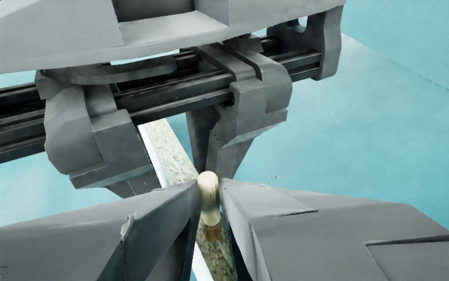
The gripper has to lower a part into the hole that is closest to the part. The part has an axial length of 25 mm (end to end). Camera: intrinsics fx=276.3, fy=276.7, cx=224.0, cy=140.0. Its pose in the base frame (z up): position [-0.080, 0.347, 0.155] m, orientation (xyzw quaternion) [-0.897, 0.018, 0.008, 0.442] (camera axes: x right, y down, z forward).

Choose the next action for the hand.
Swing the part's top 6° toward the camera, pivoting on its lower end. Shift the part 5 mm toward the camera. Then push it straight in.
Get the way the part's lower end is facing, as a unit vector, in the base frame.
[0.01, -0.11, -0.99]
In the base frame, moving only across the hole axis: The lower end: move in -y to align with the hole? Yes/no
yes
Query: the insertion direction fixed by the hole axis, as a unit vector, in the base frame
[0.00, 0.00, -1.00]
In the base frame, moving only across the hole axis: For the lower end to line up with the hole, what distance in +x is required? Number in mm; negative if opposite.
+1
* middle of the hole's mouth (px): [212, 232]
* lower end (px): [211, 220]
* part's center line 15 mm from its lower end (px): [209, 194]
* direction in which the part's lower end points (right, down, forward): [0.04, 0.85, 0.52]
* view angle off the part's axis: 43°
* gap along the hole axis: 1 mm
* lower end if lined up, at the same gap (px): [212, 230]
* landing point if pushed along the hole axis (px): [211, 222]
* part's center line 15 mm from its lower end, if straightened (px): [209, 197]
